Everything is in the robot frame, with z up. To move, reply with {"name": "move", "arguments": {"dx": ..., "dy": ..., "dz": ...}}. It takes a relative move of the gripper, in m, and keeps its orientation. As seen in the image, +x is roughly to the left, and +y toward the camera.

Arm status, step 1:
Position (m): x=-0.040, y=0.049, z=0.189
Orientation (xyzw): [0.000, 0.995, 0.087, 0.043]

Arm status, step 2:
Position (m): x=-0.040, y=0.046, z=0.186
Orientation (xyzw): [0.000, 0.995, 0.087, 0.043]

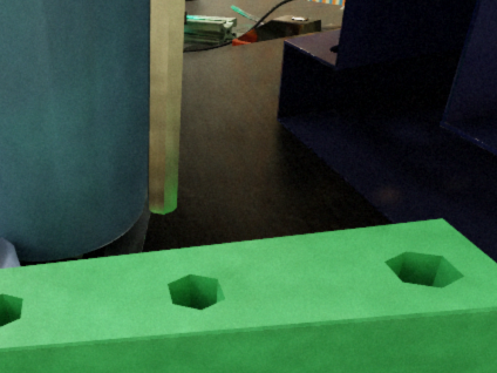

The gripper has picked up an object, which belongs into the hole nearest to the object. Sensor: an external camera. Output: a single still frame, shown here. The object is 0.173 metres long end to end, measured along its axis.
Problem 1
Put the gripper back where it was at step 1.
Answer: {"name": "move", "arguments": {"dx": 0.000, "dy": 0.003, "dz": 0.003}}

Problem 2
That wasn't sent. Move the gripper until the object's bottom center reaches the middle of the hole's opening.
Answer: {"name": "move", "arguments": {"dx": -0.004, "dy": 0.002, "dz": -0.014}}

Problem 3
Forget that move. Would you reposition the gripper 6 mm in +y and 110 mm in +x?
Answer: {"name": "move", "arguments": {"dx": 0.110, "dy": 0.006, "dz": 0.000}}
